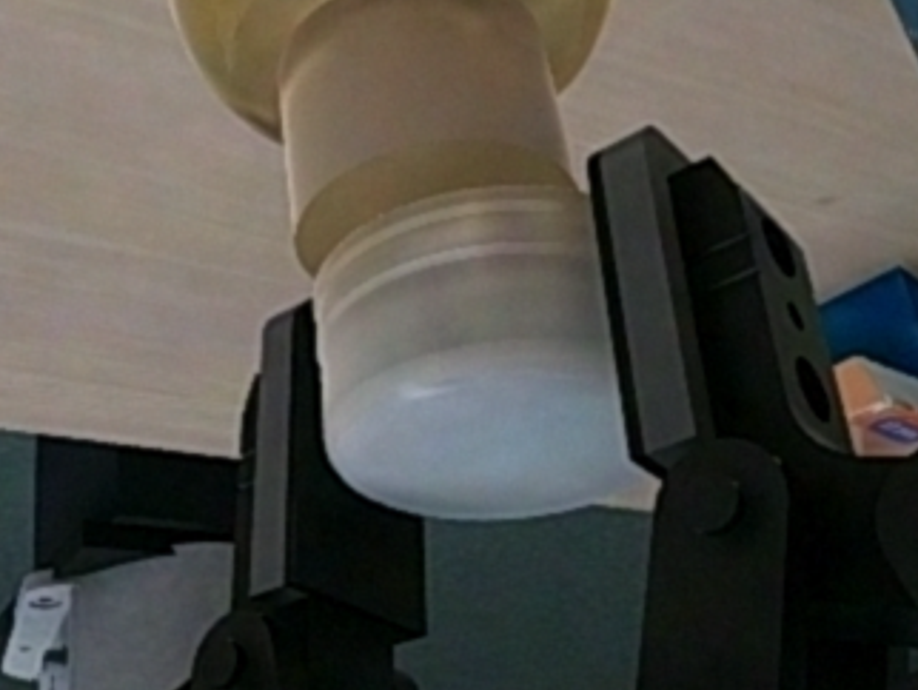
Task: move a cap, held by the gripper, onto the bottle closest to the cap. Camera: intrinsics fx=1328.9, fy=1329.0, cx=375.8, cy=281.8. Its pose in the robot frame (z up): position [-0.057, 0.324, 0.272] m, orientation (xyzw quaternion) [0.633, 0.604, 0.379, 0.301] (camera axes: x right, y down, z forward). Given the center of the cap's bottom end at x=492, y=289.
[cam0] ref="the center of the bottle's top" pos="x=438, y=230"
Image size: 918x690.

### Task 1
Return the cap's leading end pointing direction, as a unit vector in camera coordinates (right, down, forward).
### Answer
[-0.05, -0.85, 0.53]

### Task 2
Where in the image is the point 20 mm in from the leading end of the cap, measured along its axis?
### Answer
x=509, y=448

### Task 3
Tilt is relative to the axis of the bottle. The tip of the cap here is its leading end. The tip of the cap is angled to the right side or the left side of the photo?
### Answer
It is angled to the right side.

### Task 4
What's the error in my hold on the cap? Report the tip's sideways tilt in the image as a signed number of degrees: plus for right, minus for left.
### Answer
4°

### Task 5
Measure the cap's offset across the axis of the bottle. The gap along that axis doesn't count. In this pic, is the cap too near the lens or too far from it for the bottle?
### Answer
Too near

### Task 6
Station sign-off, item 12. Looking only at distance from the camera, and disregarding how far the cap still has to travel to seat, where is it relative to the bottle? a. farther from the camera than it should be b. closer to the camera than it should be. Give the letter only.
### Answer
b

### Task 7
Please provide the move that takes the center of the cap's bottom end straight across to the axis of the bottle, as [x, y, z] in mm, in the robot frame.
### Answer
[4.1, -4.3, 0.0]

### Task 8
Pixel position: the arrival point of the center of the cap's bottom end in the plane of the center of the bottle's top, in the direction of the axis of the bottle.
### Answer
x=476, y=208

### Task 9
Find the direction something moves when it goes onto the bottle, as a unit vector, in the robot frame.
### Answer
[0.00, 0.00, -1.00]

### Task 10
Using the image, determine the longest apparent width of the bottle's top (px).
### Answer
291 px

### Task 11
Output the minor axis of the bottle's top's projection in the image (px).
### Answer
162 px

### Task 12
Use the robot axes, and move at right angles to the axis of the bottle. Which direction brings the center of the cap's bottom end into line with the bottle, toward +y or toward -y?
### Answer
-y

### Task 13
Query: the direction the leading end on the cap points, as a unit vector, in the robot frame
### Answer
[-0.01, 0.07, -1.00]

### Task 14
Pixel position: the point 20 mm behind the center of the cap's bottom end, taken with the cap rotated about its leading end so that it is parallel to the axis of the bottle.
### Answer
x=522, y=446
